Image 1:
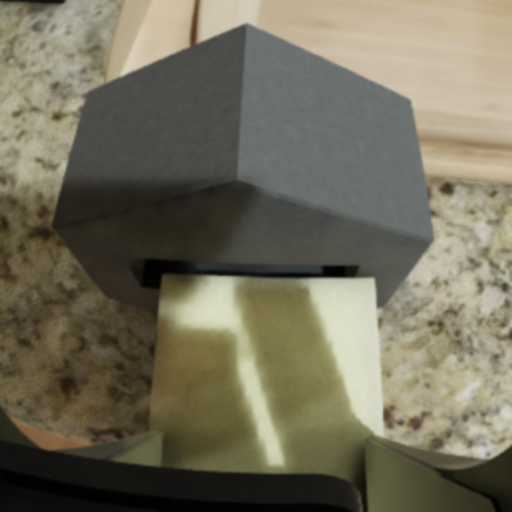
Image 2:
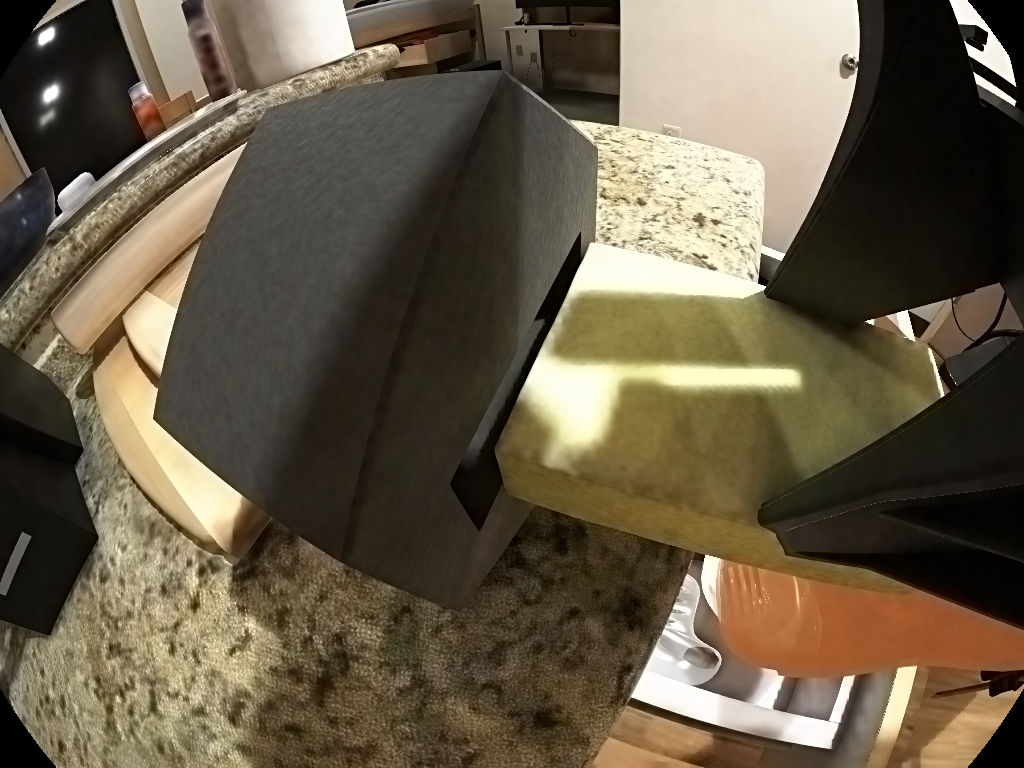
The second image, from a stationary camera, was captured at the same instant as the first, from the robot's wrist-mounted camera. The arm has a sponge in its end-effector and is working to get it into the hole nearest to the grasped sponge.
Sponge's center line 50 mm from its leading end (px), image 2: (748, 409)
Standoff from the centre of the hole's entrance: 1 mm
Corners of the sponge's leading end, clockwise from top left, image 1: (161, 271), (375, 276), (361, 298), (172, 294)
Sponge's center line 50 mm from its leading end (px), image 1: (264, 438)
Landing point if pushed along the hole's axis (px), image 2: (548, 354)
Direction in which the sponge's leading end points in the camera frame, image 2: [-0.92, -0.26, 0.29]
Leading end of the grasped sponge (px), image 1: (268, 288)
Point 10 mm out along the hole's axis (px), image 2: (577, 379)
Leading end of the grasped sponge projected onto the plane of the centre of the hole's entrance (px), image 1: (268, 285)
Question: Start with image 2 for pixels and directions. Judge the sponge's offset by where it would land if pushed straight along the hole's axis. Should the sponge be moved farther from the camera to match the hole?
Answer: No
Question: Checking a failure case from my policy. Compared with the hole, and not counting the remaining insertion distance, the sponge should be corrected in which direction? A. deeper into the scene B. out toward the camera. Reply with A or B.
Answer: B
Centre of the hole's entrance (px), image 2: (535, 368)
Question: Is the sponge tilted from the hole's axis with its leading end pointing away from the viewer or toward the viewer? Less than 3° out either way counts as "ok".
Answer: ok
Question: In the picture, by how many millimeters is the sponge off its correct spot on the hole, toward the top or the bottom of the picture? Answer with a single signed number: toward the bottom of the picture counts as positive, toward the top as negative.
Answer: -4 mm
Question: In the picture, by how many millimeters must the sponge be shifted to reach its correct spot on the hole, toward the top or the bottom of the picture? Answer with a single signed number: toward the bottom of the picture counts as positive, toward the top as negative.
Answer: +4 mm
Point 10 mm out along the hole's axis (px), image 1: (240, 308)
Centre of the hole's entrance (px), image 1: (242, 279)
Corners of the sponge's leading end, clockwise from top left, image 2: (589, 240), (586, 302), (504, 495), (491, 448)
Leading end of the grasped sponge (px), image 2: (552, 355)
